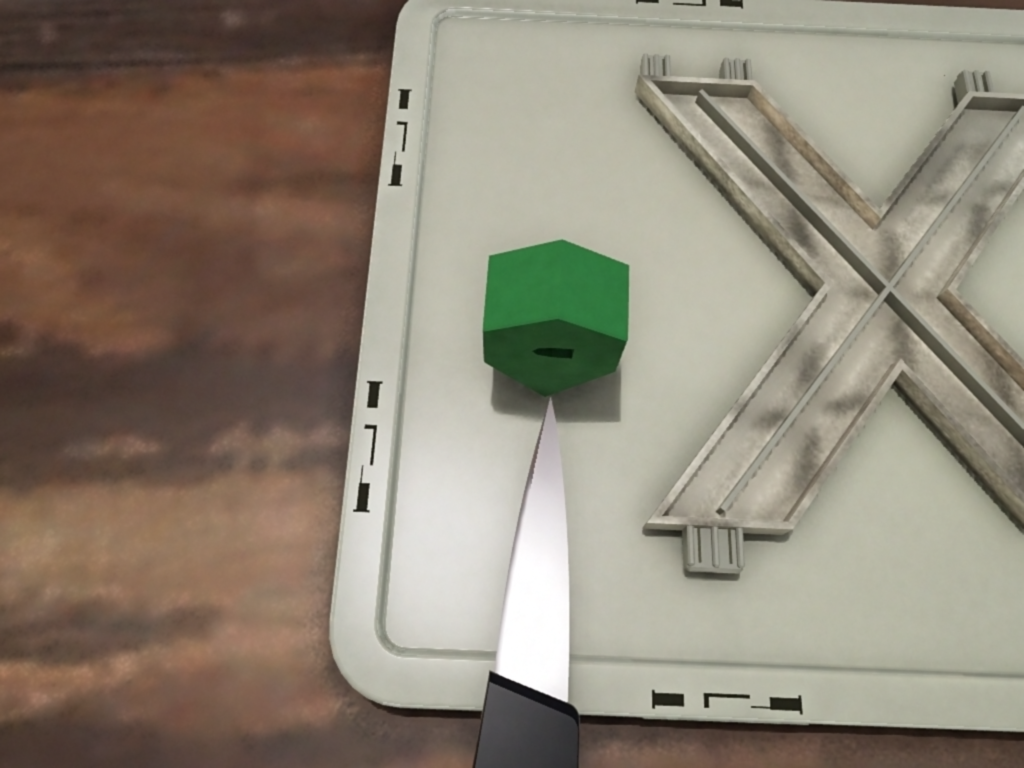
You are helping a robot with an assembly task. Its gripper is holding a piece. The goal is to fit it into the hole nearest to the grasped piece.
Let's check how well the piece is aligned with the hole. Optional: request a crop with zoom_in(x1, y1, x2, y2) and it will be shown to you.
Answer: zoom_in(420, 310, 660, 550)
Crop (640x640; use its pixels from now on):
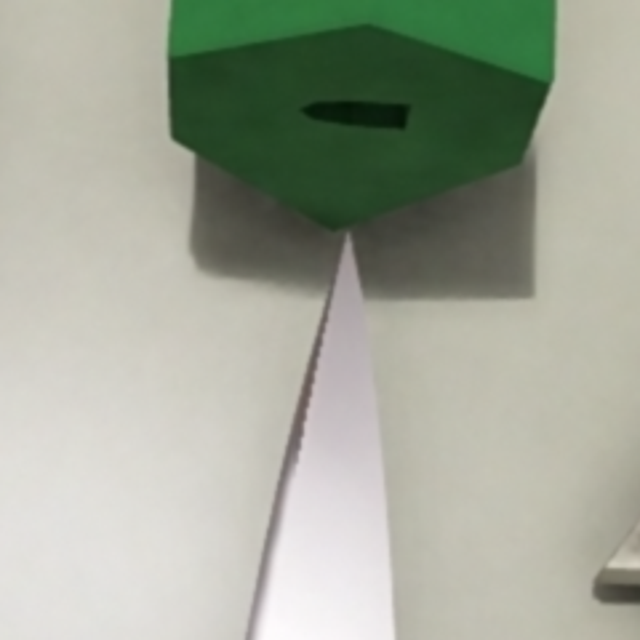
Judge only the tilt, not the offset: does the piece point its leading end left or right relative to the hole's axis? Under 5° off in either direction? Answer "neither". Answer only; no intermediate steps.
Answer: neither
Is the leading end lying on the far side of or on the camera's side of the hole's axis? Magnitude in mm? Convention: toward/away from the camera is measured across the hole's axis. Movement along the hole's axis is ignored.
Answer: Far side, 1.0 mm
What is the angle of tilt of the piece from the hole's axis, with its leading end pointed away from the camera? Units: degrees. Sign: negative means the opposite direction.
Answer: 4
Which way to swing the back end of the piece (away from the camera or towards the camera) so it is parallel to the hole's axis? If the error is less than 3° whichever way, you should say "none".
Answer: Away
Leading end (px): [349, 232]
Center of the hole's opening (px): [353, 113]
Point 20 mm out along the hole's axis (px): [342, 312]
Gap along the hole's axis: 11.8 mm
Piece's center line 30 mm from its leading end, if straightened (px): [332, 548]
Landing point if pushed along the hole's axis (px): [355, 117]
